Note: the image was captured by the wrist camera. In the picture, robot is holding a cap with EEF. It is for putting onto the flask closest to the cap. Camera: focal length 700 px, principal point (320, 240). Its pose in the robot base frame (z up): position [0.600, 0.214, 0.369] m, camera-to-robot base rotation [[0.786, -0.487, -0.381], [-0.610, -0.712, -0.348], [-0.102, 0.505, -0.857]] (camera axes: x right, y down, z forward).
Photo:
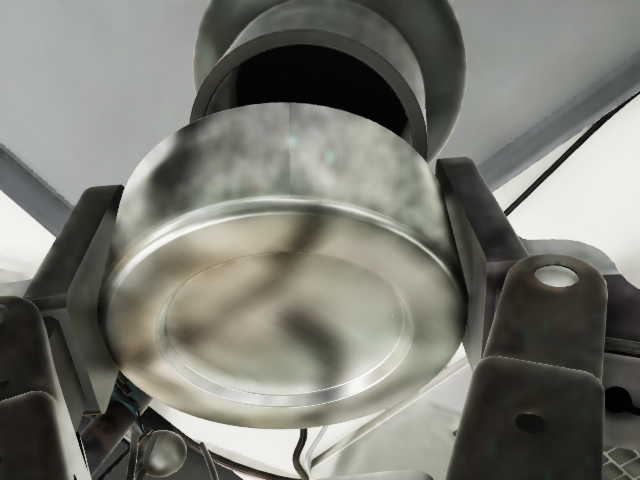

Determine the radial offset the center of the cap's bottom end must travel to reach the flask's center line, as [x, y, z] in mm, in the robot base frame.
[3.9, 3.7, 0.0]
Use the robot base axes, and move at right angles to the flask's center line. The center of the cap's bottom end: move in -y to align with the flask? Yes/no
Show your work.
Move right ≈ -0.6 mm, along [0.60, -0.80, 0.00]
Move away from the camera ≈ -5.3 mm, along [-0.80, -0.60, 0.00]
y: -0.6 × -0.8 + -5.3 × -0.6 = 3.7 mm
So: no
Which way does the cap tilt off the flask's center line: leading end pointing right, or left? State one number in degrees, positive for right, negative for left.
-12
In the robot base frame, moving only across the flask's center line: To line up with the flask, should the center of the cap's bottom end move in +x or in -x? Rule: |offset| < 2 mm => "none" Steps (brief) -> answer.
Move right ≈ -0.6 mm, along [0.60, -0.80, 0.00]
Move away from the camera ≈ -5.3 mm, along [-0.80, -0.60, 0.00]
x: -0.6 × 0.6 + -5.3 × -0.8 = 3.9 mm
So: +x
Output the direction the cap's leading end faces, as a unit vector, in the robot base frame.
[0.04, 0.29, -0.96]
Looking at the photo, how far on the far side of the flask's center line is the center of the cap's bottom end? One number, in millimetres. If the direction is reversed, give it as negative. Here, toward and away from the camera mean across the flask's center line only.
5.3
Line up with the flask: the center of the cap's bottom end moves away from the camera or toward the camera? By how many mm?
toward, 5.3 mm
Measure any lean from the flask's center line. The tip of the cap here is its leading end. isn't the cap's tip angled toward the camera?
yes
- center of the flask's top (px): (306, 151)
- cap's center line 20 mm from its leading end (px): (286, 326)
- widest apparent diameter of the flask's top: 242 px
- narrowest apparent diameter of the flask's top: 220 px
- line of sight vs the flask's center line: 24°
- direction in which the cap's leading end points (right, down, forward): [-0.05, -0.71, 0.70]
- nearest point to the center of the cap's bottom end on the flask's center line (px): (288, 209)
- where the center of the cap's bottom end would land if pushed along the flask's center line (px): (302, 174)
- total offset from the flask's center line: 5.4 mm
